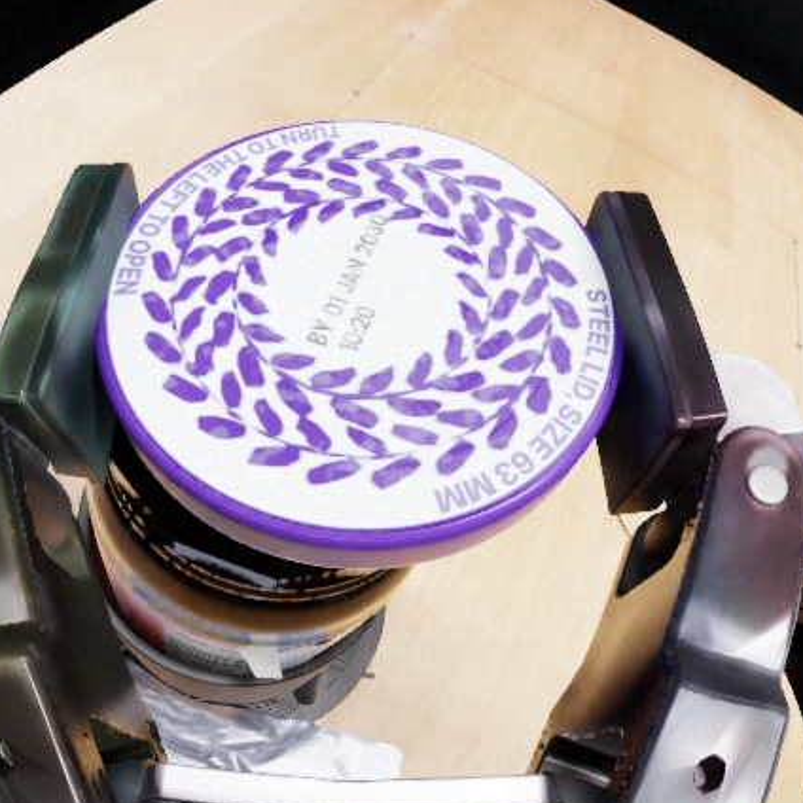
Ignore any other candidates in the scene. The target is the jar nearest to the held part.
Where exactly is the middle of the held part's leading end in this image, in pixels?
(359, 328)
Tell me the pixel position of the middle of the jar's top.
(288, 398)
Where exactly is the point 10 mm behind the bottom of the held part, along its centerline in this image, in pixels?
(363, 279)
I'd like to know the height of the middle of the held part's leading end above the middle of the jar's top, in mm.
24.0 mm
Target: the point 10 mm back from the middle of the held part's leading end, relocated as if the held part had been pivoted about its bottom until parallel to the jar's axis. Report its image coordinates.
(378, 282)
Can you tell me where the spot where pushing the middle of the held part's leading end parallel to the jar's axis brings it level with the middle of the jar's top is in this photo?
(323, 410)
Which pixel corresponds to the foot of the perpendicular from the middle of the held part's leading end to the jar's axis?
(316, 313)
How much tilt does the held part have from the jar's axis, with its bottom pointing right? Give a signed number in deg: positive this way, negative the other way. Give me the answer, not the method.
11
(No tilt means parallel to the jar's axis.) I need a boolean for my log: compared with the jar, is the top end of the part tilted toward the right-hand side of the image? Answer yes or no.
no
